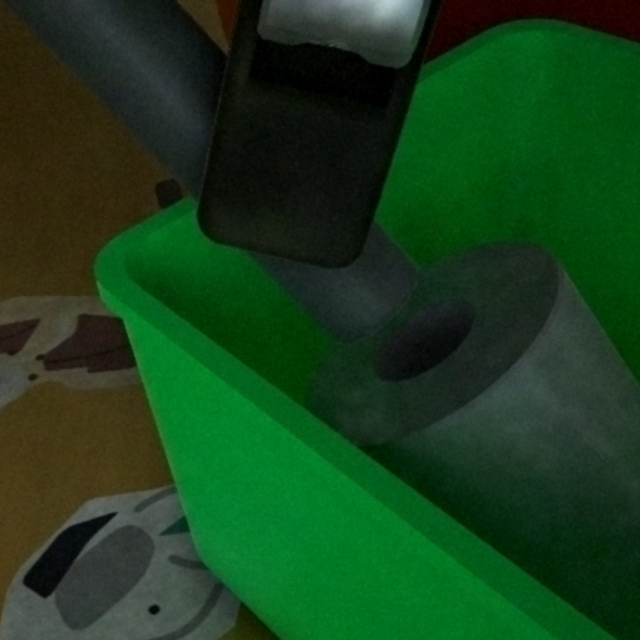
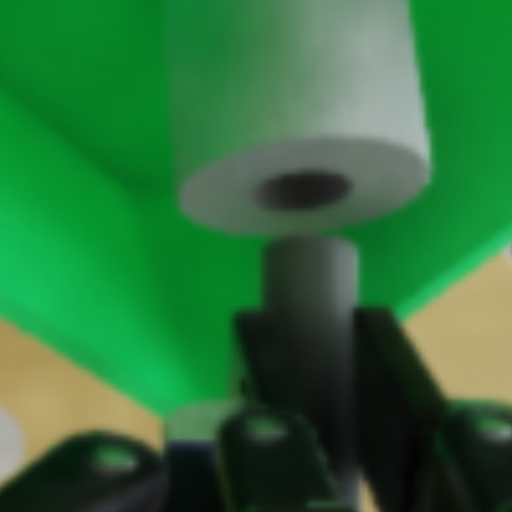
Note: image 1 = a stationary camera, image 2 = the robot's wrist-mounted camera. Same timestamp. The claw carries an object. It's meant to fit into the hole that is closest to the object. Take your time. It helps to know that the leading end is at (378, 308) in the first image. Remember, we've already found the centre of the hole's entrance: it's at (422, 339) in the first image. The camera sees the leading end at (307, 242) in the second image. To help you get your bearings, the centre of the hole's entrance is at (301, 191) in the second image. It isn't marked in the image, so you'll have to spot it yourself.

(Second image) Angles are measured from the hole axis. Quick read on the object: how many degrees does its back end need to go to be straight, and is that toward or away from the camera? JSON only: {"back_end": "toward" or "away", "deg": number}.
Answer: {"back_end": "toward", "deg": 5}
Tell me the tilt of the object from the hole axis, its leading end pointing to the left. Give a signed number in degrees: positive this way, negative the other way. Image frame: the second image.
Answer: -5
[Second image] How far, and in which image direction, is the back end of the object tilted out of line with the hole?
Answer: 5° to the left
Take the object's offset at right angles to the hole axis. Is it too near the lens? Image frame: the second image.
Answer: No
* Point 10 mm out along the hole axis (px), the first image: (385, 290)
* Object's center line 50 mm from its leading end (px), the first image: (127, 43)
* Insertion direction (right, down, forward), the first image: [0.63, 0.67, 0.40]
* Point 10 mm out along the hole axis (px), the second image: (307, 248)
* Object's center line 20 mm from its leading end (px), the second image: (309, 362)
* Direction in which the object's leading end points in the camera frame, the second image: [0.01, -0.98, 0.18]
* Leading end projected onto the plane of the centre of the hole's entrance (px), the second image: (302, 196)
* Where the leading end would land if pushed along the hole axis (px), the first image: (410, 349)
